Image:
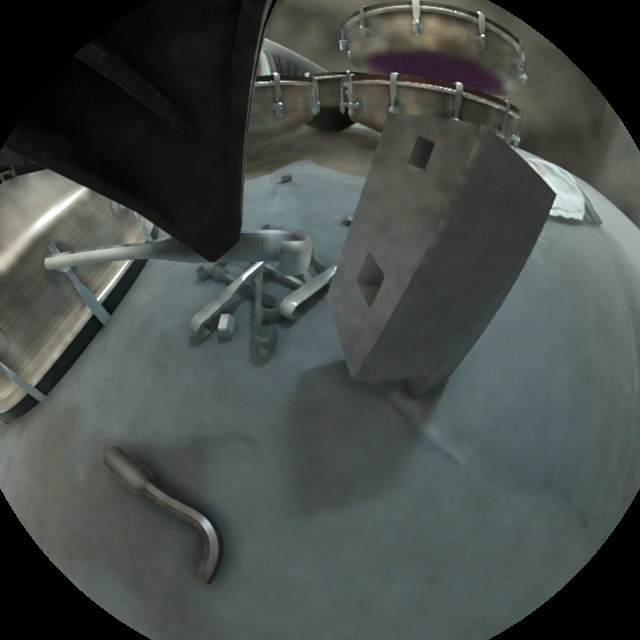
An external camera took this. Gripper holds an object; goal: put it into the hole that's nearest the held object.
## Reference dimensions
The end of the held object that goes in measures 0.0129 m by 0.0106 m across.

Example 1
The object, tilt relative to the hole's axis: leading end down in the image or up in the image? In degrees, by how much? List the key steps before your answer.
Leading end at (310, 253)
50 mm back along its center line: (147, 255)
If it were straight, that would be at (147, 244)
The difference has a component of 11.0 px down in the image
At about 3.35 px/mm, that's 11.0 / 3.35 = 3.3 mm
Its rear end leans asin(3.3 / 50) = 4° that way, so its leading end points up in the image
Answer: 4° up
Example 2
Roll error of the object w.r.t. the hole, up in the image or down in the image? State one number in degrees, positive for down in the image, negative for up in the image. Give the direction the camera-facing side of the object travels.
-9
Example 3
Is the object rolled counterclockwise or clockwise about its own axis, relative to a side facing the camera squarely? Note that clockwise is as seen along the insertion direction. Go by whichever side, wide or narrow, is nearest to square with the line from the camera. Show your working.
Across its leading end, its midline runs from (307, 269) to (312, 237)
Square to the camera, that would run from (309, 270) to (311, 236)
So it's rolled about 20° clockwise
Answer: Clockwise
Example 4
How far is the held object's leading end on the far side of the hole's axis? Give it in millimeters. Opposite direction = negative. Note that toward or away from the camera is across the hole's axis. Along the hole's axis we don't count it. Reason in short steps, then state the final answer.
Leading end at (310, 253), hole at (369, 279)
Gap along the axis ≈ 19.1 mm
Pushed straight in, it lands at (366, 261)
Its miss has a component of 5.4 px away from the camera
Scale that way ≈ 1.42 px/mm
Offset = 5.4 / 1.42 = 3.8 mm
Answer: 3.8
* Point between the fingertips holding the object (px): (228, 243)
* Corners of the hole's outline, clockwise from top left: (368, 250), (385, 276), (369, 309), (356, 281)
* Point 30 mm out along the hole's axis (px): (273, 269)
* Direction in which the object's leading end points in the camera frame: [0.96, -0.02, 0.28]
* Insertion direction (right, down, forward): [0.95, 0.04, 0.30]
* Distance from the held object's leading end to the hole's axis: 6.8 mm
